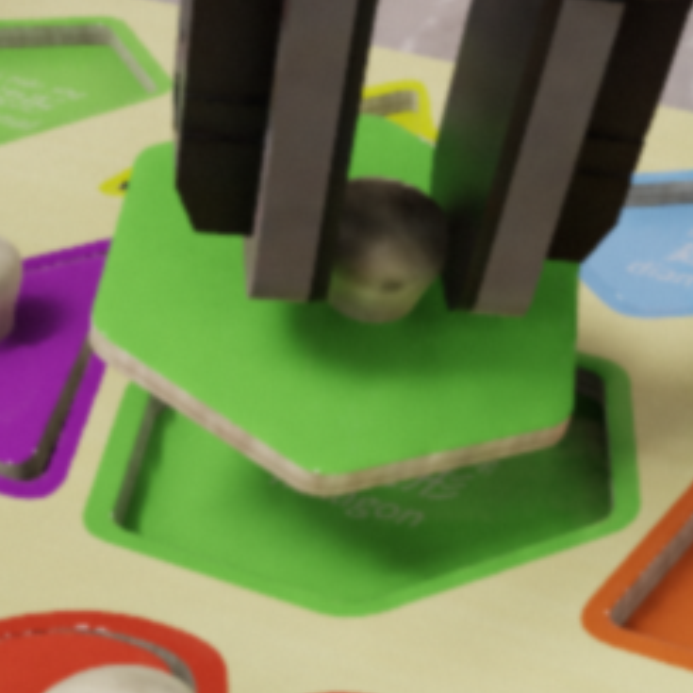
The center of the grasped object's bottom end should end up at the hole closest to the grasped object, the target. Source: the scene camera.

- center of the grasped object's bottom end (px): (347, 304)
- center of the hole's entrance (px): (373, 442)
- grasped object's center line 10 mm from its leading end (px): (363, 230)
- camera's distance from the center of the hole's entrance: 20.3 cm
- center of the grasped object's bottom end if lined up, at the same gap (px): (365, 319)
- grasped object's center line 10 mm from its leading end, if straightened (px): (339, 210)
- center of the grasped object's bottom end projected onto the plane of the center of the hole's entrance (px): (356, 426)
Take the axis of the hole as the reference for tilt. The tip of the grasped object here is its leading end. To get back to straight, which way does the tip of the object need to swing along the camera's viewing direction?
Toward the camera
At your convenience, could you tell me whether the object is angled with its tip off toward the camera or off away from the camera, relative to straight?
Away
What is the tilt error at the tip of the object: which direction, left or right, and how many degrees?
Left, 11.7°
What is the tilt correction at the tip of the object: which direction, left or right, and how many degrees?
Right, 11.7°
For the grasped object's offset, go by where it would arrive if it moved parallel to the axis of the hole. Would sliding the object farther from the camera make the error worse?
Yes
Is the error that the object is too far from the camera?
Yes
